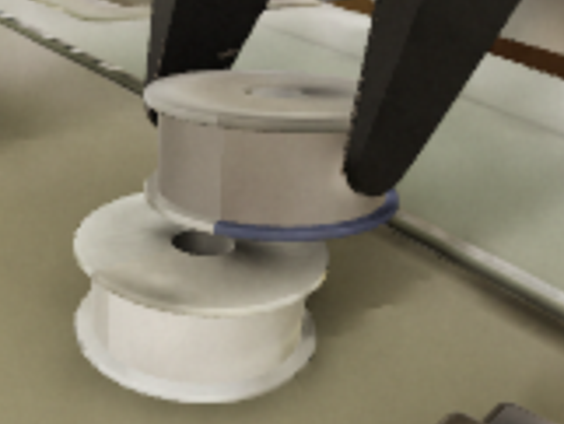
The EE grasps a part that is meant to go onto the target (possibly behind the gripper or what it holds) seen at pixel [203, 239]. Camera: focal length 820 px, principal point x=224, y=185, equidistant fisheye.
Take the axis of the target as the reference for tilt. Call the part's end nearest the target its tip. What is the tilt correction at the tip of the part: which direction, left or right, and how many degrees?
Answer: Left, 3°
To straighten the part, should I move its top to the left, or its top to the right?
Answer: Top to the right
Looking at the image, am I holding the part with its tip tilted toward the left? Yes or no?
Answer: No
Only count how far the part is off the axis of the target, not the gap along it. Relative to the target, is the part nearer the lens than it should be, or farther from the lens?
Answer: Farther
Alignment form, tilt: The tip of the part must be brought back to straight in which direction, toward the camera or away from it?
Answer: The tip must be brought back 6° away from the camera.
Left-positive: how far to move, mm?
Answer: 6.4 mm
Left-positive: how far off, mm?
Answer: -6.4 mm
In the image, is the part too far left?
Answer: No
